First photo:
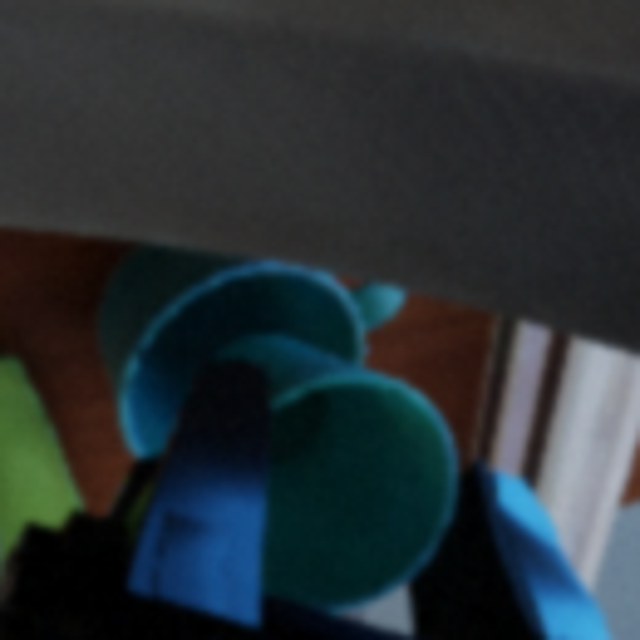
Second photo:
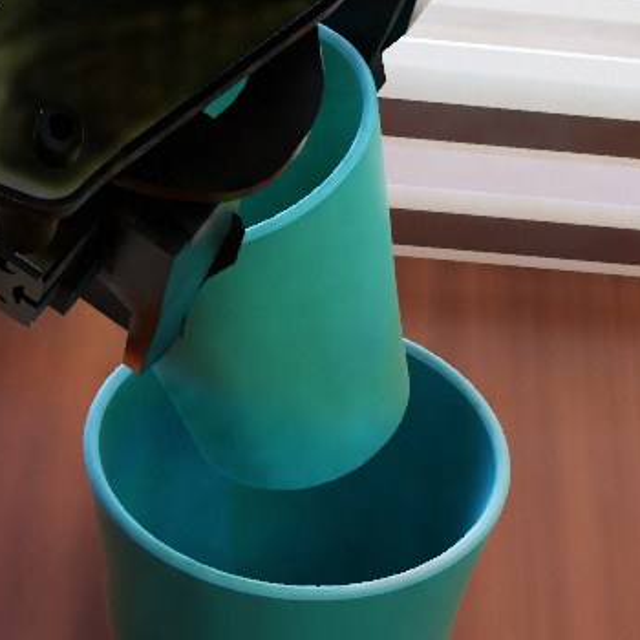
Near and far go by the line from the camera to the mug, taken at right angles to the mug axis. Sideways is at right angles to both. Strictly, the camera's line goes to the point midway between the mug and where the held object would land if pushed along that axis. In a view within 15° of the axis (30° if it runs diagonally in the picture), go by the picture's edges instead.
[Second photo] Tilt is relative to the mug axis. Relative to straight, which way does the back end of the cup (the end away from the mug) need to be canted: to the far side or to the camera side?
Far side
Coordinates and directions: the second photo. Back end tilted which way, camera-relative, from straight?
Toward the camera.
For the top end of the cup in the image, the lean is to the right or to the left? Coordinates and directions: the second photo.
left
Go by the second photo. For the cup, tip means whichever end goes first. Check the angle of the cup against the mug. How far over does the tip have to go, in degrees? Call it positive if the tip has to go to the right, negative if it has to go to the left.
-16.9°
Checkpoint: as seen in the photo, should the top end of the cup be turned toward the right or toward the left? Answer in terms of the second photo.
right
